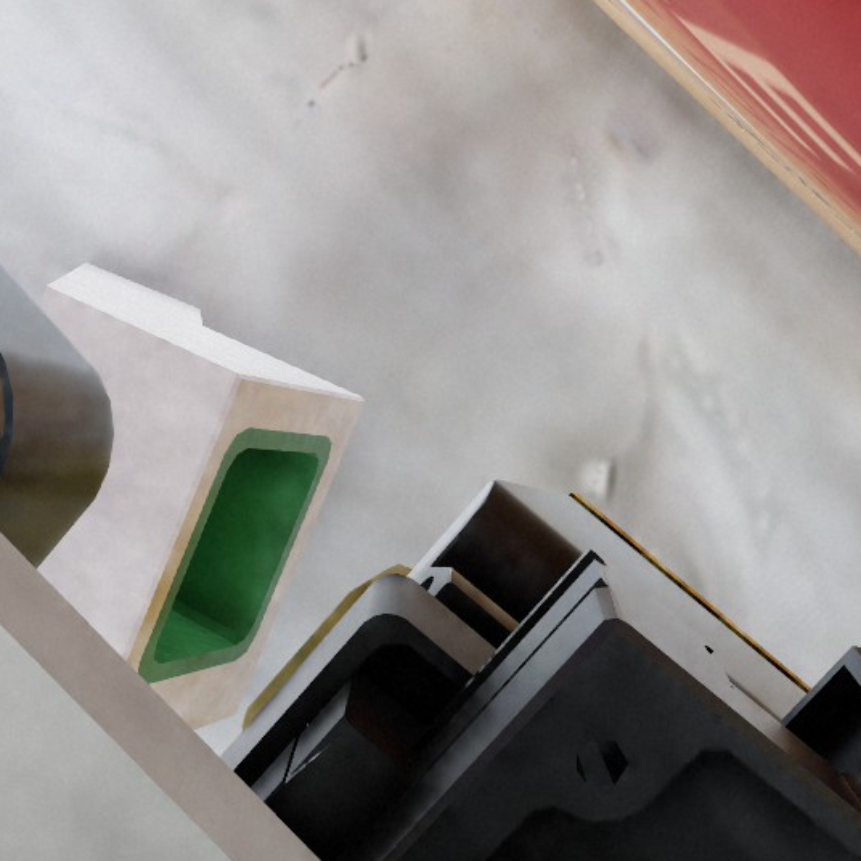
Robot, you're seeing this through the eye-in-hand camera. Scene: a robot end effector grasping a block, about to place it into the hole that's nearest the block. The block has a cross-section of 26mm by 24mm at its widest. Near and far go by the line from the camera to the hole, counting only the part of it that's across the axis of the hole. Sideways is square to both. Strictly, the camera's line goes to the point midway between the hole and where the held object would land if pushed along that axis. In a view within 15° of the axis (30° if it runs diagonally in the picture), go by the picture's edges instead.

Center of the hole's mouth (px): (241, 552)
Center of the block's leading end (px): (318, 636)
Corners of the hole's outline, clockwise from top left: (236, 447), (324, 453), (246, 642), (147, 667)
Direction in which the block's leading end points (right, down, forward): [-0.73, -0.66, 0.19]
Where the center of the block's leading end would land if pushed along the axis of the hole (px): (247, 598)
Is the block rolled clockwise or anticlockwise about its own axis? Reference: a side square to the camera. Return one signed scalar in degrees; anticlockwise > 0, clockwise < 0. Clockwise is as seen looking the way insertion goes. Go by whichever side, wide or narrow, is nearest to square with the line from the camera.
19
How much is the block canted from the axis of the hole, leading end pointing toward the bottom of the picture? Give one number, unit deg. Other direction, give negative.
-16
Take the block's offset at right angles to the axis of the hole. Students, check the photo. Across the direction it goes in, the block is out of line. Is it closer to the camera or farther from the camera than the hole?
Farther
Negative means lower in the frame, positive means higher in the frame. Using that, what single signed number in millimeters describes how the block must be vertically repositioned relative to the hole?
+5 mm
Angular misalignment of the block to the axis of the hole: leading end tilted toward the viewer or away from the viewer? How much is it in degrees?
Toward, 13°
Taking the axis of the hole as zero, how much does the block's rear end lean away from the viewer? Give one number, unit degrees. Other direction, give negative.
13
